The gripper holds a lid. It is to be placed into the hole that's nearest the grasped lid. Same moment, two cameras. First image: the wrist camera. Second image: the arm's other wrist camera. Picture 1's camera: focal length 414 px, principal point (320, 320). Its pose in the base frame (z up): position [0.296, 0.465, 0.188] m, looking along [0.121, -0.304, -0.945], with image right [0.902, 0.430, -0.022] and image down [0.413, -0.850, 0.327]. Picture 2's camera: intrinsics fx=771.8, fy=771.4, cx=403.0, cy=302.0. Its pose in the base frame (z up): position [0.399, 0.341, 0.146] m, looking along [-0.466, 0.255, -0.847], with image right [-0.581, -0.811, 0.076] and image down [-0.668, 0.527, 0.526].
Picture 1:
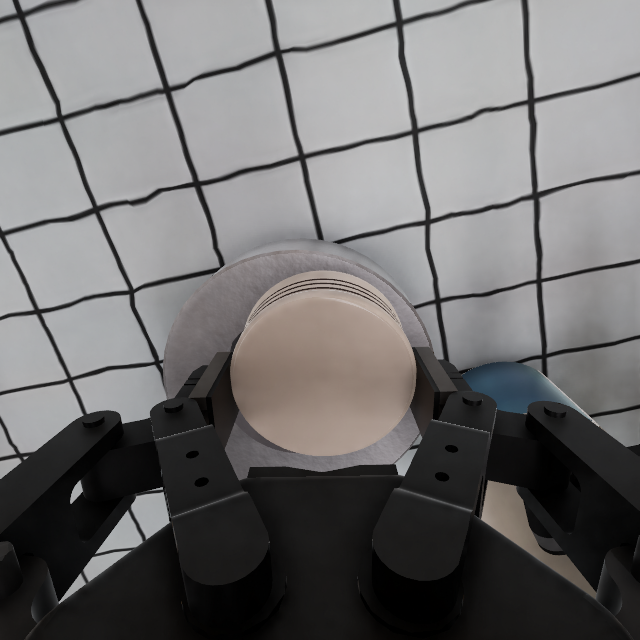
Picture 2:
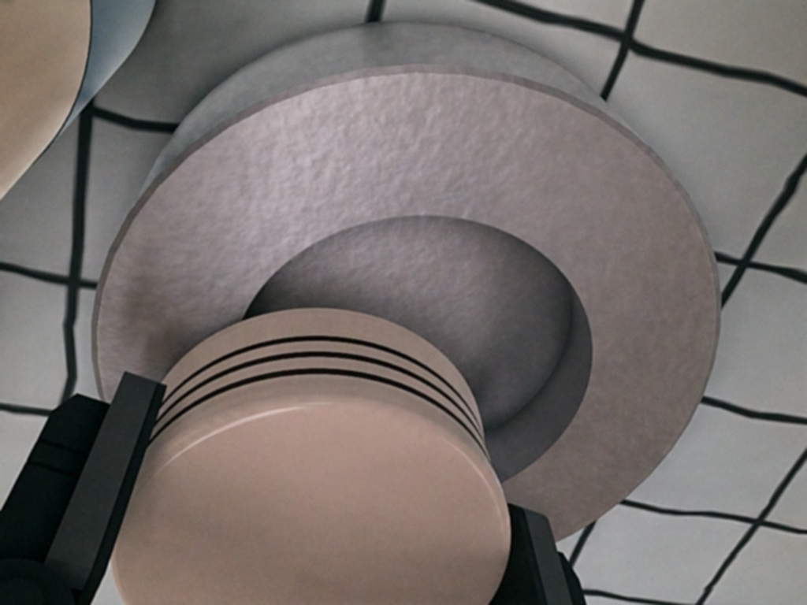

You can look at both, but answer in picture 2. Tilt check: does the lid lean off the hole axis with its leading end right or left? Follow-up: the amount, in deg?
left, 1.1°

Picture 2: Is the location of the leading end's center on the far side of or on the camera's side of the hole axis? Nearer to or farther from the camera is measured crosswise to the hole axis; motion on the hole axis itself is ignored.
far side

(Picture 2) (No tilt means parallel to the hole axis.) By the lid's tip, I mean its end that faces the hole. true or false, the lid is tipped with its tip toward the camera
false

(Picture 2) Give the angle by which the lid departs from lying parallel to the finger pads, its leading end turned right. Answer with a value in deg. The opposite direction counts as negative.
-0.3

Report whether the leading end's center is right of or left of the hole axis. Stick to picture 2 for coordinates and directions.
left

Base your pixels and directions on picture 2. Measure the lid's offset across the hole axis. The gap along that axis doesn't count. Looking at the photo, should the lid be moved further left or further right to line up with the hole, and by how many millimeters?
Further right, 19.0 mm
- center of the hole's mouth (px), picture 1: (298, 386)
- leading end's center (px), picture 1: (323, 347)
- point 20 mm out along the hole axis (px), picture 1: (295, 412)
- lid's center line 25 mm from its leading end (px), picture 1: (323, 380)
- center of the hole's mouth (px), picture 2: (414, 379)
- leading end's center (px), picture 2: (316, 455)
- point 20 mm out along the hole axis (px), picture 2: (424, 452)
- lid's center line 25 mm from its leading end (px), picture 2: (315, 555)
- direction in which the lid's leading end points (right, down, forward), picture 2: [-0.09, -0.47, 0.88]
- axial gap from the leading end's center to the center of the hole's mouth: 5.4 mm
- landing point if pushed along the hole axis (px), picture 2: (316, 435)
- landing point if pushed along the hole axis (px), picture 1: (323, 342)

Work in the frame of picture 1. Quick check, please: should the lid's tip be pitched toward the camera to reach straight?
No
